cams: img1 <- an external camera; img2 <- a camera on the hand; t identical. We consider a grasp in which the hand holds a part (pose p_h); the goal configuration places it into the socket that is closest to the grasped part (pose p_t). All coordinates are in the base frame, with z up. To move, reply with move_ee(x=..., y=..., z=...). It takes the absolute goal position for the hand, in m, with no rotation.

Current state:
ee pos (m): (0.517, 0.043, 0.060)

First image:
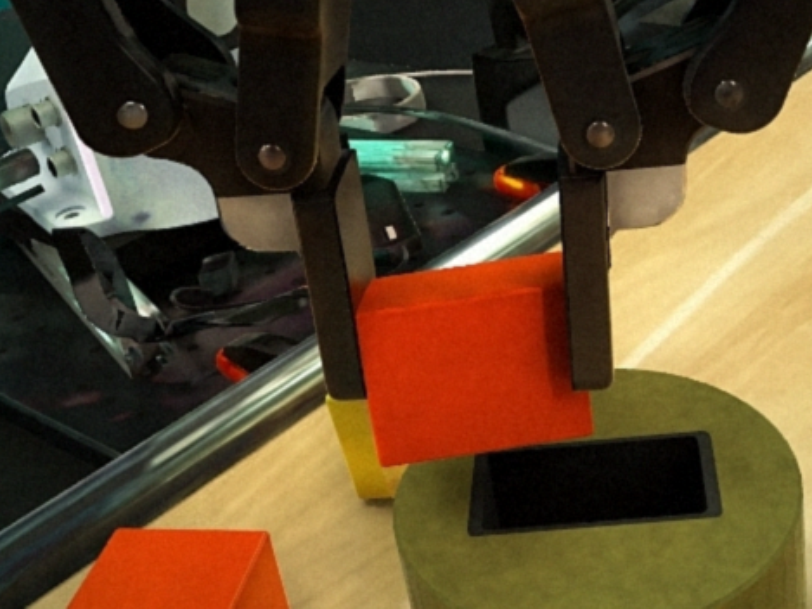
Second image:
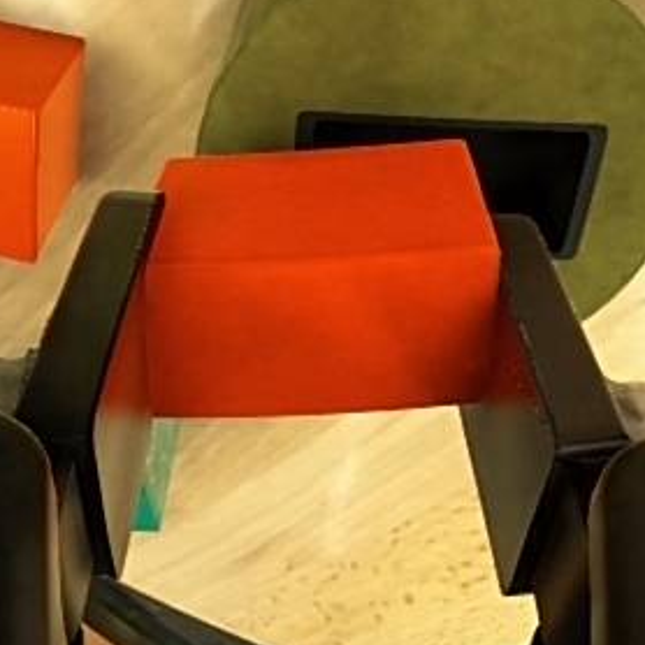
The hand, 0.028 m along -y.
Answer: move_ee(x=0.517, y=0.015, z=0.060)
